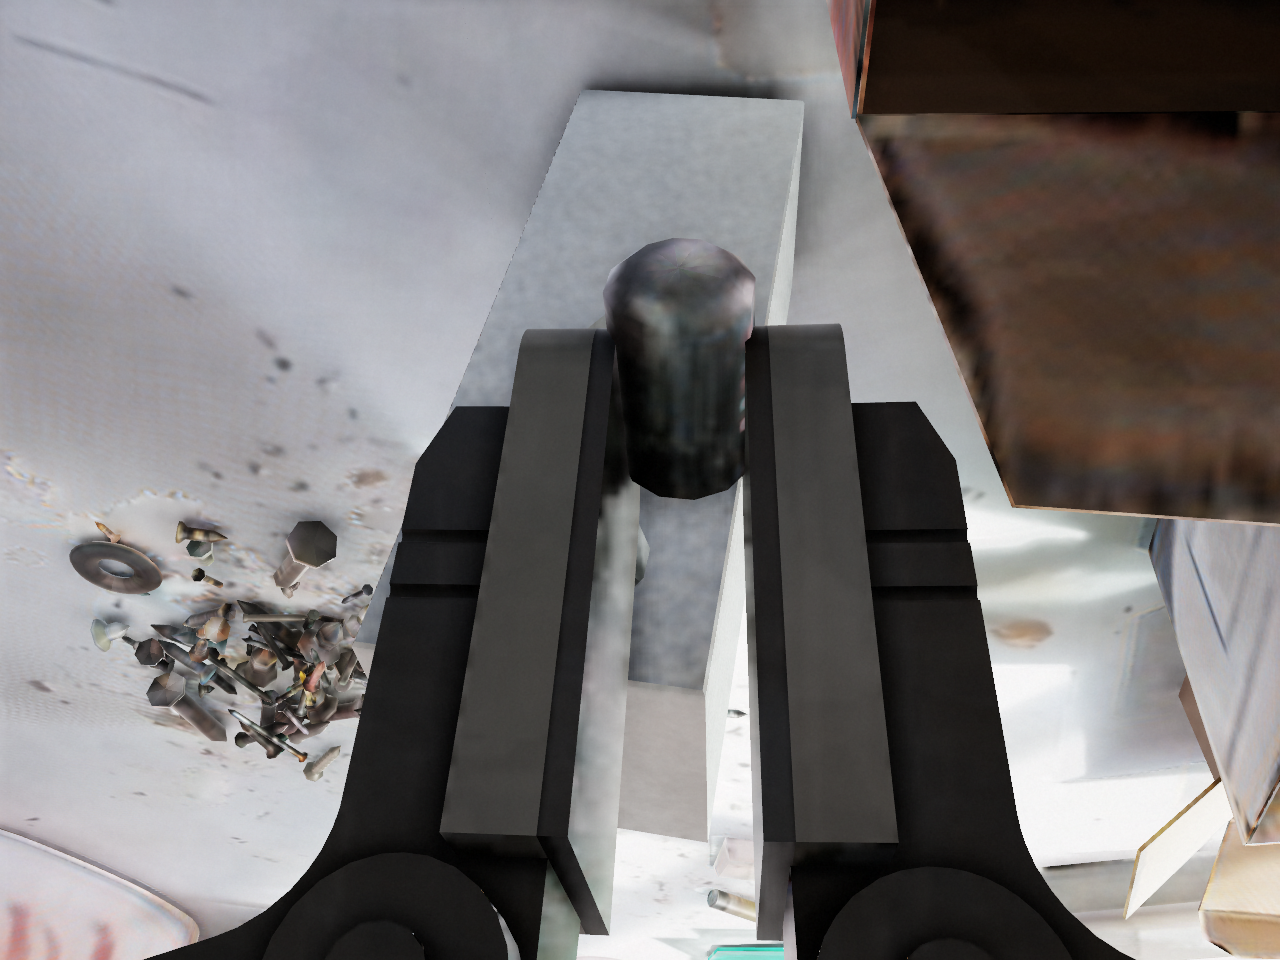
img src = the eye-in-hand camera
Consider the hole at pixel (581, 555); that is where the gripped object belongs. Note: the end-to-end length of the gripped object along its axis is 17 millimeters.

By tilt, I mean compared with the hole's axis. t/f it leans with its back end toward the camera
false
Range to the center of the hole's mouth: 9.9 cm
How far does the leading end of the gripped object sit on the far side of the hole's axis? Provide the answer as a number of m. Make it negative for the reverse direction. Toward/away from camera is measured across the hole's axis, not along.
-0.004
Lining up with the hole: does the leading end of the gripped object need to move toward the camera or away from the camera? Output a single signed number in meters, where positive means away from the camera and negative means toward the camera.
+0.004
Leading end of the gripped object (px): (687, 451)
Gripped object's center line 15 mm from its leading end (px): (679, 294)
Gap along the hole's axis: 0.017 m
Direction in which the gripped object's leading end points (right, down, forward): [0.07, 0.69, 0.72]
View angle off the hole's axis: 36 degrees
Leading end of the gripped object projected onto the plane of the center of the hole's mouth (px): (691, 576)
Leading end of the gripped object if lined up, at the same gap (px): (560, 430)
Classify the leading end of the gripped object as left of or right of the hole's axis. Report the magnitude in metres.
Right, 0.010 m
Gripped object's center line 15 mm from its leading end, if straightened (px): (682, 304)
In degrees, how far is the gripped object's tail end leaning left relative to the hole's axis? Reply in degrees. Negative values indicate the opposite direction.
0
